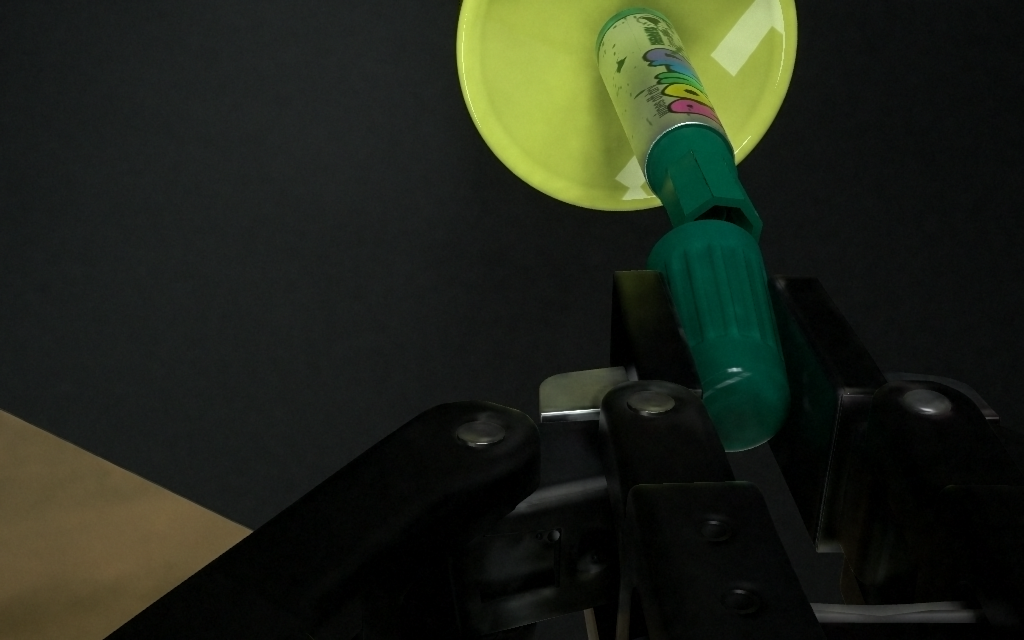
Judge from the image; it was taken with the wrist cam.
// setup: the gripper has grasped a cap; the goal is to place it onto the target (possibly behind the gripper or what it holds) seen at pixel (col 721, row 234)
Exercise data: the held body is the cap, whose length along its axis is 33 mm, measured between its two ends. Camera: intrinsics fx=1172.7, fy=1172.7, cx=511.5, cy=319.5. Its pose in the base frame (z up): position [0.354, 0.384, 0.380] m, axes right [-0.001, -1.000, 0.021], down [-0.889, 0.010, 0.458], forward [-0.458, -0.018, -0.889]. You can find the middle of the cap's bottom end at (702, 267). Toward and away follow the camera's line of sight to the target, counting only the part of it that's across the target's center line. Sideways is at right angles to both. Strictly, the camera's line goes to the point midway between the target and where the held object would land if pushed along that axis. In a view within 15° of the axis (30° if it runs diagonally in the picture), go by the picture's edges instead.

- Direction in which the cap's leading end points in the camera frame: [0.00, -0.62, 0.78]
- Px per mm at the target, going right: 6.6
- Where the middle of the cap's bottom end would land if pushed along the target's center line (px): (692, 241)
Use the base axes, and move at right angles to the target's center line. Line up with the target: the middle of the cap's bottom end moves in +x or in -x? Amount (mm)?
+x, 1.1 mm
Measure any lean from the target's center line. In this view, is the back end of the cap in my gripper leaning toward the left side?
Yes
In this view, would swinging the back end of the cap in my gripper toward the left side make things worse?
Yes
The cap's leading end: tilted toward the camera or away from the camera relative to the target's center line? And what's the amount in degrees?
Toward, 10°
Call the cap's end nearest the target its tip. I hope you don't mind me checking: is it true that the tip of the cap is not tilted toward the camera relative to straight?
No
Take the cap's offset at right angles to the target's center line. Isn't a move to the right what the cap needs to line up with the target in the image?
Yes
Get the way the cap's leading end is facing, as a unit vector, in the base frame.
[0.20, -0.02, -0.98]
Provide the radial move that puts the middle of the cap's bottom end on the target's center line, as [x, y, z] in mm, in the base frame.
[1.1, -4.4, 0.0]
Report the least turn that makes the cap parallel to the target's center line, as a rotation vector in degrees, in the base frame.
[1, 11, 0]
